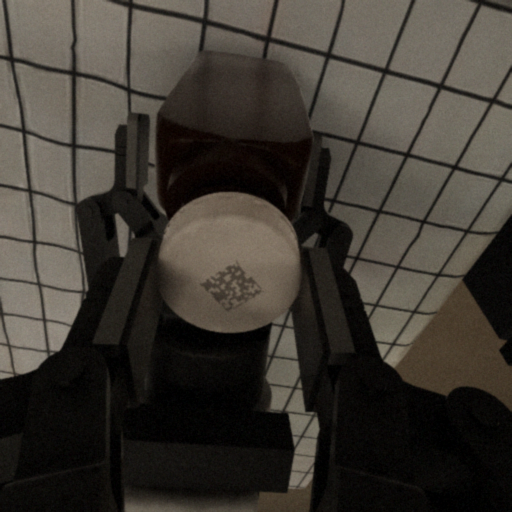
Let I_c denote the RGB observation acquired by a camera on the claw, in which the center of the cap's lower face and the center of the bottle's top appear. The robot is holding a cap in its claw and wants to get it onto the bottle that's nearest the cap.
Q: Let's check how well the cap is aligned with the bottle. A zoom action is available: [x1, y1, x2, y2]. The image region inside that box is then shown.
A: [110, 80, 380, 350]
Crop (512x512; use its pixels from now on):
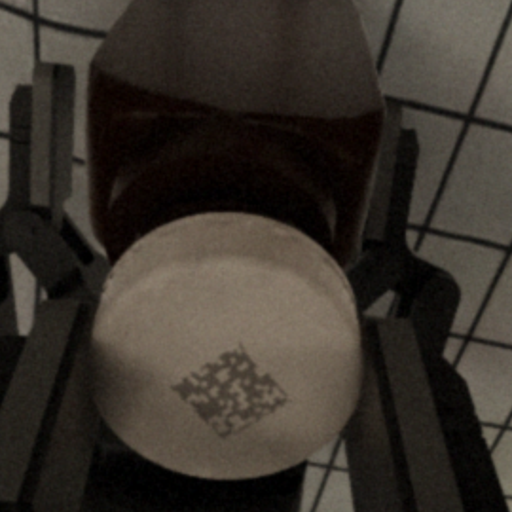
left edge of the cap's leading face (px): [97, 319]
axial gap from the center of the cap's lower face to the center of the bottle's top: 23.3 mm
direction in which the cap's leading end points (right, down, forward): [-0.02, -0.55, 0.83]
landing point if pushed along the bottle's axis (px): [234, 249]
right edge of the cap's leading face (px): [356, 340]
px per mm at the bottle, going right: 5.6
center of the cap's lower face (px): [228, 330]
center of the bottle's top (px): [219, 282]
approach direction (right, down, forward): [0.00, -0.61, 0.79]
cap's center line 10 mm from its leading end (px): [226, 369]
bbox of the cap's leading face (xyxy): [97, 211, 357, 428]
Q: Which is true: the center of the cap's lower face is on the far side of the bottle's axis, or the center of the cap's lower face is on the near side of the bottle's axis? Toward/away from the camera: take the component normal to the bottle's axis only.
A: near side
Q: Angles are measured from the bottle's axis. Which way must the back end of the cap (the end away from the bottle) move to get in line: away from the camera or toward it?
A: Away from the camera
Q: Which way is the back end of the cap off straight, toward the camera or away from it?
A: Toward the camera, by 4°.
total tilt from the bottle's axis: 4 degrees
